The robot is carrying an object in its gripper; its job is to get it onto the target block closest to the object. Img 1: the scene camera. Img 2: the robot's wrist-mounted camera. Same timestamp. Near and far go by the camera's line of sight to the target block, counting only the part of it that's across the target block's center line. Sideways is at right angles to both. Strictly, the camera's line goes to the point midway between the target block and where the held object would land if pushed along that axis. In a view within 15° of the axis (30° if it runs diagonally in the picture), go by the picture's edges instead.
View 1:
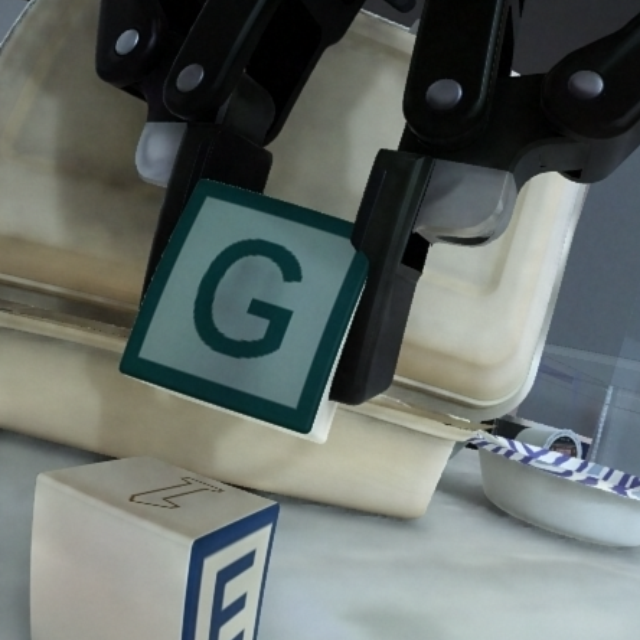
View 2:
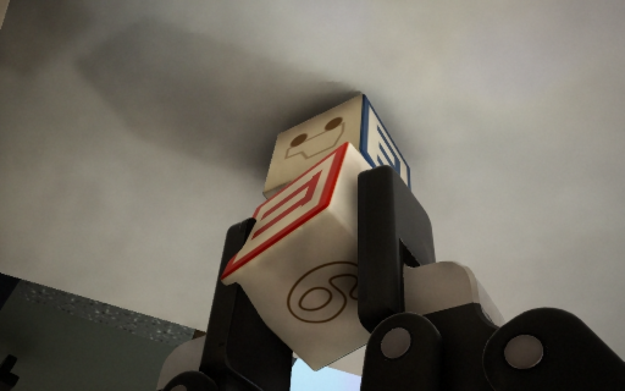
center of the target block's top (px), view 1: [164, 488]
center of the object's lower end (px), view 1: [231, 413]
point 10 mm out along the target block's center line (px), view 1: [176, 424]
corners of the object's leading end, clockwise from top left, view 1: [114, 371], [309, 436], [324, 445], [178, 397]
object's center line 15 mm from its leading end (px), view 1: [263, 322]
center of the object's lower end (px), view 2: [341, 219]
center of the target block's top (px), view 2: [338, 213]
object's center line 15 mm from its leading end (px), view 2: [331, 254]
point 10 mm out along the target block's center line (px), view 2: [335, 238]
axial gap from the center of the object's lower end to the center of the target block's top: 13.1 mm
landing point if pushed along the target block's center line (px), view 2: [344, 187]
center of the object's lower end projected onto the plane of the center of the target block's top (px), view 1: [214, 493]

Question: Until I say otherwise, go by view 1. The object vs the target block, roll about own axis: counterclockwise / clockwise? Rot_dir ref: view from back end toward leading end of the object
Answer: counterclockwise

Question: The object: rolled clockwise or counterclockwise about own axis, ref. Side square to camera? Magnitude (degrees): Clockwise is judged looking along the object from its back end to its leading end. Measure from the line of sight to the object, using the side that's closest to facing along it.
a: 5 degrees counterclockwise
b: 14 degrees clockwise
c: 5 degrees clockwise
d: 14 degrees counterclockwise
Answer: b

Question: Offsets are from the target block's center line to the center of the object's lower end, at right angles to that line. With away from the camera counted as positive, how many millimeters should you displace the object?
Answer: -3.3 mm

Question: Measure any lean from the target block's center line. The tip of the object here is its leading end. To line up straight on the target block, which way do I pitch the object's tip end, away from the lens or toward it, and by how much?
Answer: Away from the lens, 8°

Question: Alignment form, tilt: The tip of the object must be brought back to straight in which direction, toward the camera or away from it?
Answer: The tip must be brought back 8° away from the camera.

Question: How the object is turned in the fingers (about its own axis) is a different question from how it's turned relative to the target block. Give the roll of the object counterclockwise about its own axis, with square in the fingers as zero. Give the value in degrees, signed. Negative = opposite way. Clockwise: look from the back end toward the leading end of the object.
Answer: 13

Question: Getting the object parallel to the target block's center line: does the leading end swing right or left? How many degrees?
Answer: 5 degrees right

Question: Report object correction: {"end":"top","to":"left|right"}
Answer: {"end":"top","to":"left"}

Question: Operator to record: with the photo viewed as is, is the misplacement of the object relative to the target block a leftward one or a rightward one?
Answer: Rightward

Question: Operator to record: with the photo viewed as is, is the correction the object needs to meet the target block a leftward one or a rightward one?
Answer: Leftward

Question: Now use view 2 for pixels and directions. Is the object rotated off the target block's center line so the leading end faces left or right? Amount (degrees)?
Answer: 5 degrees right

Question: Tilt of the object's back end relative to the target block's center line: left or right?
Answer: left
